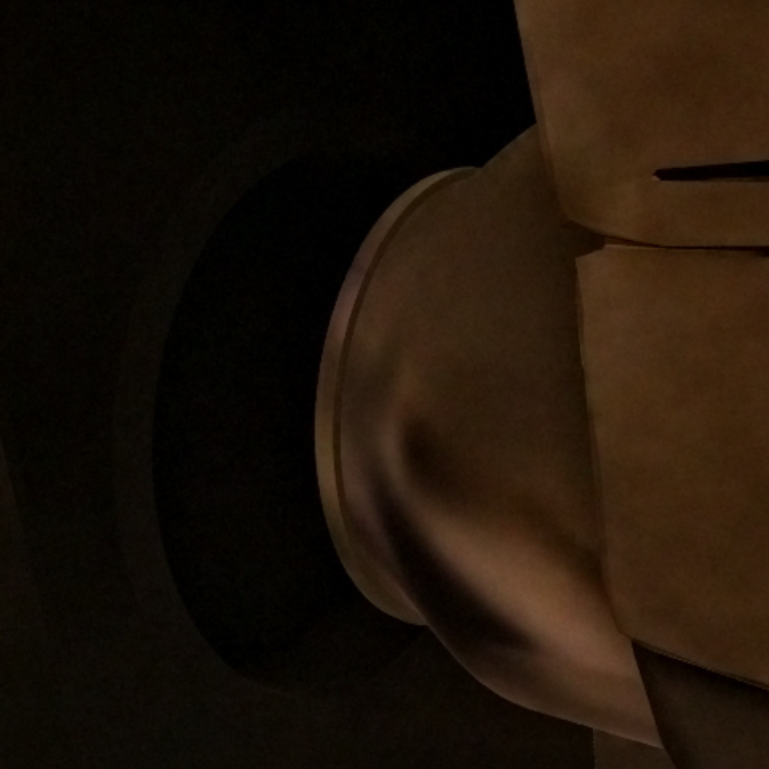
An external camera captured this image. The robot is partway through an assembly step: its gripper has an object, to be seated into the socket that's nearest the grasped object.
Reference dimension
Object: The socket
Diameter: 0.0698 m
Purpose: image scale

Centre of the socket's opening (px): (352, 432)
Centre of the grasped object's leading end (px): (452, 402)
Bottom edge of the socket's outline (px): (330, 694)
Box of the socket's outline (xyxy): [152, 149, 495, 696]
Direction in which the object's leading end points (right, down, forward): [-0.69, -0.15, 0.71]
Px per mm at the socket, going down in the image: 7.8
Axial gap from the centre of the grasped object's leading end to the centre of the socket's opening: 12.8 mm
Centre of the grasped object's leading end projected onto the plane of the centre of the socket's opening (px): (367, 398)
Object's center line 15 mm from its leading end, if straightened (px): (569, 409)
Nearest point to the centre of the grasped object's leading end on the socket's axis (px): (437, 439)
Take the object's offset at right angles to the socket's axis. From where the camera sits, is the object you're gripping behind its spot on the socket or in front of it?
Behind
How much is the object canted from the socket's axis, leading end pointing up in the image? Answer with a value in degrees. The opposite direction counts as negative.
1
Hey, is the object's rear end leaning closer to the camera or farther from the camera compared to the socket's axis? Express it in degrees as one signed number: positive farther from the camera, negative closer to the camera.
1
